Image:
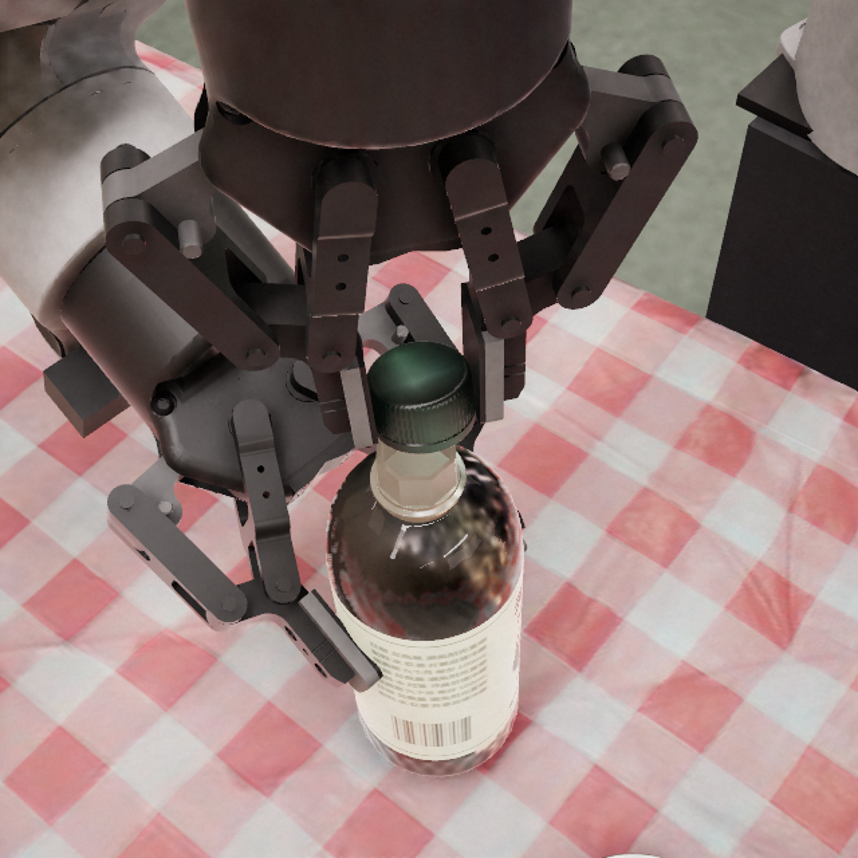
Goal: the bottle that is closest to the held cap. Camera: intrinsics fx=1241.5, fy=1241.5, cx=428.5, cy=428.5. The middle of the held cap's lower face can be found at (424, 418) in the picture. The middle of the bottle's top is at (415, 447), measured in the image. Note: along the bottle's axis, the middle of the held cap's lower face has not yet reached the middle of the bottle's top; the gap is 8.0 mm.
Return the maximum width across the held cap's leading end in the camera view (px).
104 px
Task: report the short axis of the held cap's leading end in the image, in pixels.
70 px
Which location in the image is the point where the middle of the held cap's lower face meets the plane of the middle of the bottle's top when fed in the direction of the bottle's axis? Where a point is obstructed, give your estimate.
(425, 434)
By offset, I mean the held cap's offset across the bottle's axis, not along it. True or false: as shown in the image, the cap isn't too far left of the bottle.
True
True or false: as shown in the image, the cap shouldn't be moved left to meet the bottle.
False
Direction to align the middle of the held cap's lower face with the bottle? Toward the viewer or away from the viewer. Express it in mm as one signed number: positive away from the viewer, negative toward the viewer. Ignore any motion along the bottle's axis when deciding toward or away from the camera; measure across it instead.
-4.5
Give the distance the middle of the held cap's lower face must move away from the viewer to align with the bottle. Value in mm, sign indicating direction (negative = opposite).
-4.5
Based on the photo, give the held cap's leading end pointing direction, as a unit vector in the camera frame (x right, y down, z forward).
[0.09, 0.72, 0.69]
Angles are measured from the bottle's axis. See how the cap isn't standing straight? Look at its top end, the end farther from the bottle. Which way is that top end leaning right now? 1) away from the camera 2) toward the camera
1
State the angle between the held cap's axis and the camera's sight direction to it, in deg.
47°
